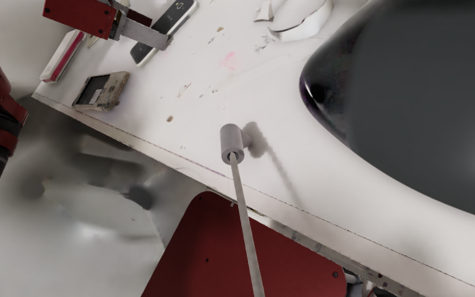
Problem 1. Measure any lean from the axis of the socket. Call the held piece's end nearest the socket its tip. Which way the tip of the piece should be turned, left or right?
It should be turned to the right.
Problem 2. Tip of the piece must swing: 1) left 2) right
2
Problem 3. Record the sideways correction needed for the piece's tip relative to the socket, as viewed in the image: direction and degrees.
Right, 3°
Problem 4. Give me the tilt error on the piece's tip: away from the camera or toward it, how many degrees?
Toward the camera, 3°
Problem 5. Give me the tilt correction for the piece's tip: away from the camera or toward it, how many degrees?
Away from the camera, 3°
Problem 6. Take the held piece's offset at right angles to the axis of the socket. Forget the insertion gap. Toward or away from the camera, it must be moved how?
Away from the camera
